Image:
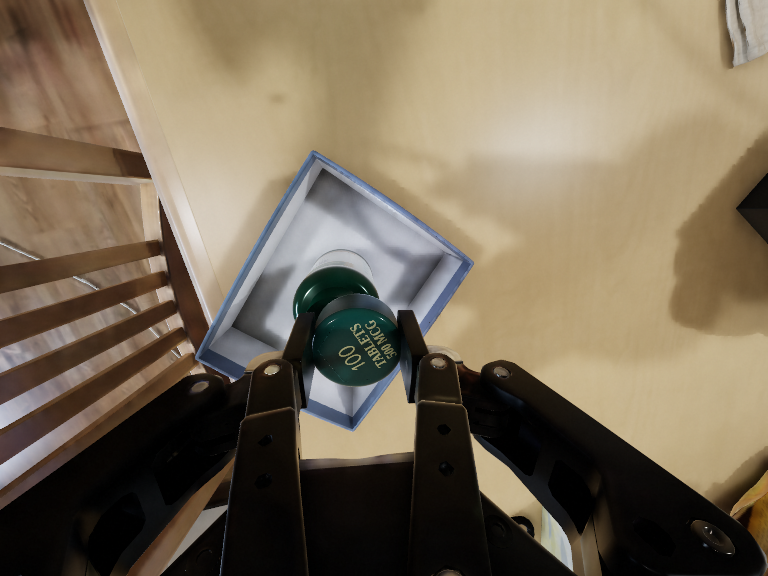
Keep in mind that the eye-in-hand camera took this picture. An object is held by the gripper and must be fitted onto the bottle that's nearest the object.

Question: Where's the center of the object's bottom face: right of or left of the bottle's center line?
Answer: Right
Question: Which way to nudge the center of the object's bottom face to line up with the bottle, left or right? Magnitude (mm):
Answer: Left, 11.0 mm
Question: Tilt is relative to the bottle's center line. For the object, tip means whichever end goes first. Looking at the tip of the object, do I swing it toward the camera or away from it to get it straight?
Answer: Away
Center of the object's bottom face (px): (357, 330)
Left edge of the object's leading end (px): (315, 328)
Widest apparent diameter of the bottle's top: 64 px
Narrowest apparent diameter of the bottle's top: 58 px
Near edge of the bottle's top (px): (335, 296)
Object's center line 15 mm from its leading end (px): (356, 348)
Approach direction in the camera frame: [-0.10, -0.26, 0.96]
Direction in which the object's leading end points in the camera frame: [-0.08, -0.37, 0.92]
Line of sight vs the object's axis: 30.2 deg
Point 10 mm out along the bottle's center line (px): (333, 335)
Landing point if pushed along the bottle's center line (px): (356, 326)
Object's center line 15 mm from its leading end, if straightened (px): (357, 344)
